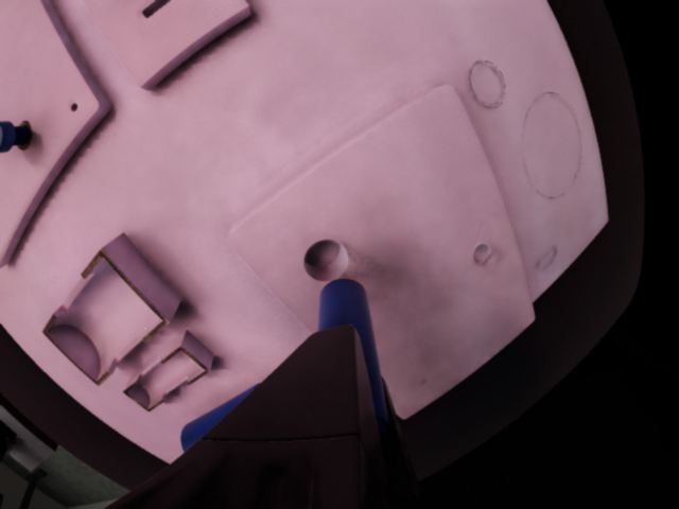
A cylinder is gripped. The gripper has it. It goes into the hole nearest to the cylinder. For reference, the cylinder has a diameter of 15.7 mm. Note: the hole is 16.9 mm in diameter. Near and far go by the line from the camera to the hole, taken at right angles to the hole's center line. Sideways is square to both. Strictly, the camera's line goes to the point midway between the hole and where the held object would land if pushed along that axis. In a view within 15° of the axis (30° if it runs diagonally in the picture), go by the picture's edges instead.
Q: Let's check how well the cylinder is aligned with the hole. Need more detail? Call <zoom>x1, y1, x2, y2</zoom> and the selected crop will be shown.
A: <zoom>240, 190, 400, 350</zoom>
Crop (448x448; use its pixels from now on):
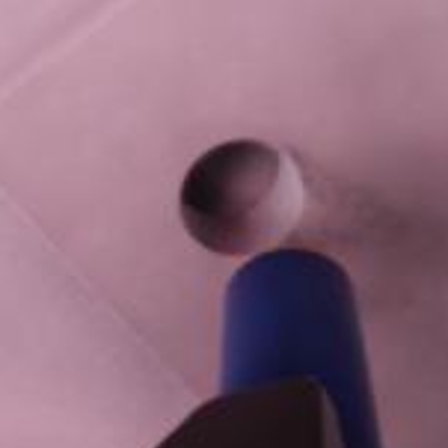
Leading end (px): (290, 303)
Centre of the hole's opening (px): (241, 199)
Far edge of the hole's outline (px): (265, 249)
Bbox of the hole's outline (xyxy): [180, 140, 301, 255]
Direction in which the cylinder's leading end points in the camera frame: [-0.02, -0.45, 0.90]
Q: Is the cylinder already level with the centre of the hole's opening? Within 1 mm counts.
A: No
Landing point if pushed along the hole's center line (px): (255, 231)
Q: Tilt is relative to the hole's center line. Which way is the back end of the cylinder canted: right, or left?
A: It's canted left.
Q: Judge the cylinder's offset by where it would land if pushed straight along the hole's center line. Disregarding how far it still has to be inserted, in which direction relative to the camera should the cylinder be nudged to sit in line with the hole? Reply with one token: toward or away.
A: toward
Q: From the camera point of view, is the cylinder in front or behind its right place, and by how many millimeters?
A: Behind, 5.2 mm
